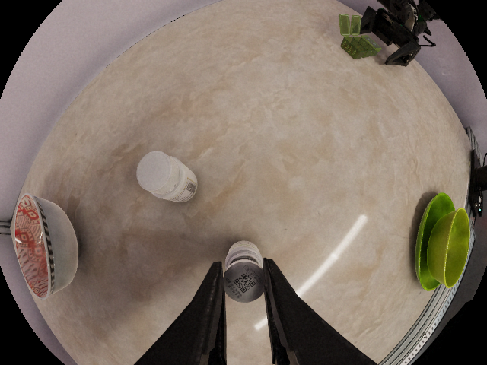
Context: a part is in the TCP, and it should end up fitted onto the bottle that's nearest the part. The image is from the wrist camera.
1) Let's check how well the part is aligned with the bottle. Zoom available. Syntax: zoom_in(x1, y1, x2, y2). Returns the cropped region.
zoom_in(210, 230, 310, 330)
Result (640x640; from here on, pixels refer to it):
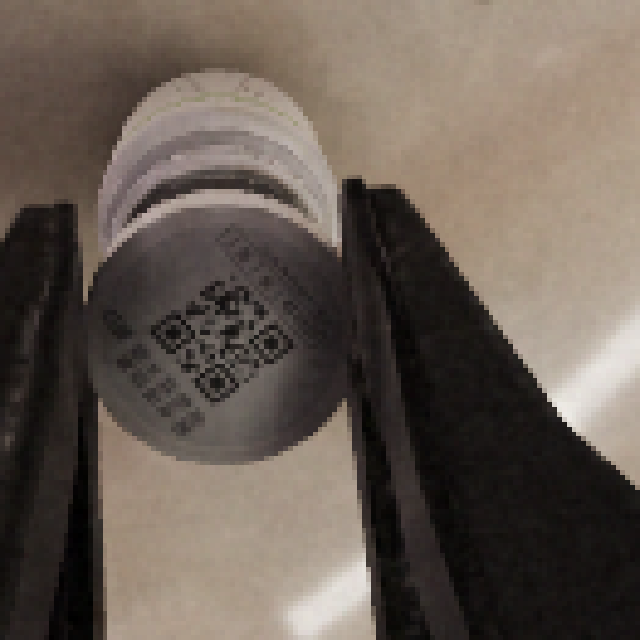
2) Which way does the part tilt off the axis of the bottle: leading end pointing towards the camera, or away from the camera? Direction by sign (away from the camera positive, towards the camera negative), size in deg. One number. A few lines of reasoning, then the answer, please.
Leading end at (222, 316)
10 mm back along its center line: (222, 335)
If it were straight, that would be at (223, 353)
The difference has a component of 17.6 px towards the camera
At about 9.77 px/mm, that's 17.6 / 9.77 = 1.8 mm
Its back end leans asin(1.8 / 10) = 10° that way, so its leading end points away from the camera
So: 10
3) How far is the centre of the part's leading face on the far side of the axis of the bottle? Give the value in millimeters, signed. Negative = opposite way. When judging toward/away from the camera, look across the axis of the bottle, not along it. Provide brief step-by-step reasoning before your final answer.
Leading end at (222, 316), bottle at (220, 265)
Gap along the axis ≈ 7.5 mm
Pushed straight on, it lands at (221, 291)
Its miss has a component of 26.5 px away from the camera
Scale that way ≈ 8.68 px/mm
Offset = 26.5 / 8.68 = 3.1 mm
So: 3.1
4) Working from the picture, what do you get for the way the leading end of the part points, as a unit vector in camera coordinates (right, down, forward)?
[0.00, 0.36, 0.93]
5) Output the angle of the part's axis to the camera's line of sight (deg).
10 deg
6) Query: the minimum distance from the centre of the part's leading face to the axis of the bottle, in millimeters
3.1 mm
